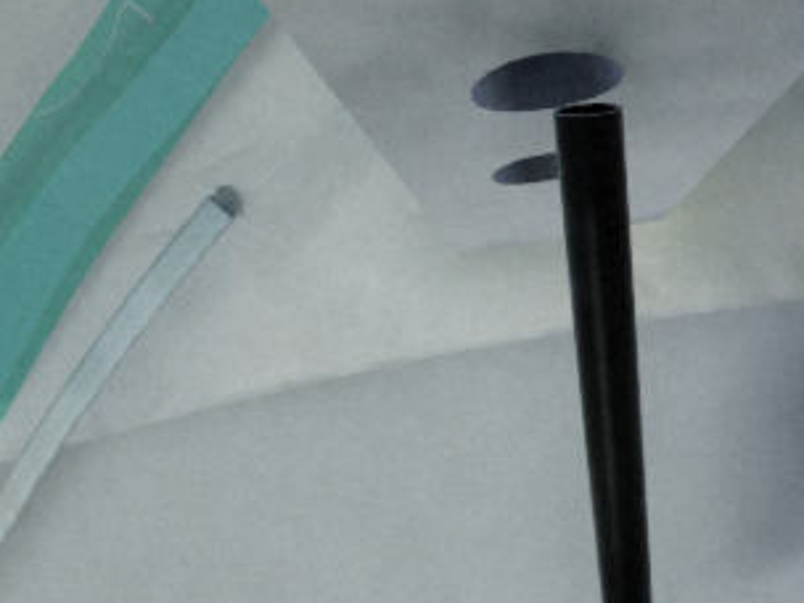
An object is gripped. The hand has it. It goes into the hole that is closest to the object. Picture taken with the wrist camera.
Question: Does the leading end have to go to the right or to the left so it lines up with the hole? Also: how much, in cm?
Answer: 0.18 cm left
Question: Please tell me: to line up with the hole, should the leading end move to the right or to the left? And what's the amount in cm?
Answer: 0.18 cm left
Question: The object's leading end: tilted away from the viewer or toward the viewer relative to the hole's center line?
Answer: toward
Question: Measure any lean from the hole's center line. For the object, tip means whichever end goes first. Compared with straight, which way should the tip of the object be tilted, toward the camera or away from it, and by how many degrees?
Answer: Away from the camera, 24°
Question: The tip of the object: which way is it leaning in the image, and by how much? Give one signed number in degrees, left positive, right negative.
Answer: -5°
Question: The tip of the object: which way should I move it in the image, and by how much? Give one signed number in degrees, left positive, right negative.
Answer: 5°
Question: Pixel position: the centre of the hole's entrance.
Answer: (548, 83)
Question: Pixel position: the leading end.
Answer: (587, 108)
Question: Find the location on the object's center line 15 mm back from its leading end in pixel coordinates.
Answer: (608, 364)
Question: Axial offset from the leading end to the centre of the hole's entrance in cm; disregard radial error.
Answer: 0.17 cm
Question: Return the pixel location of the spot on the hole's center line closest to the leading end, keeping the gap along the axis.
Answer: (553, 113)
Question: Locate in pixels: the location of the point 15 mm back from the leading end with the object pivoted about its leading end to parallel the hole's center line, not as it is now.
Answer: (639, 389)
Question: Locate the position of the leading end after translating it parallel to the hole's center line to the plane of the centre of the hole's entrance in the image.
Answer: (582, 79)
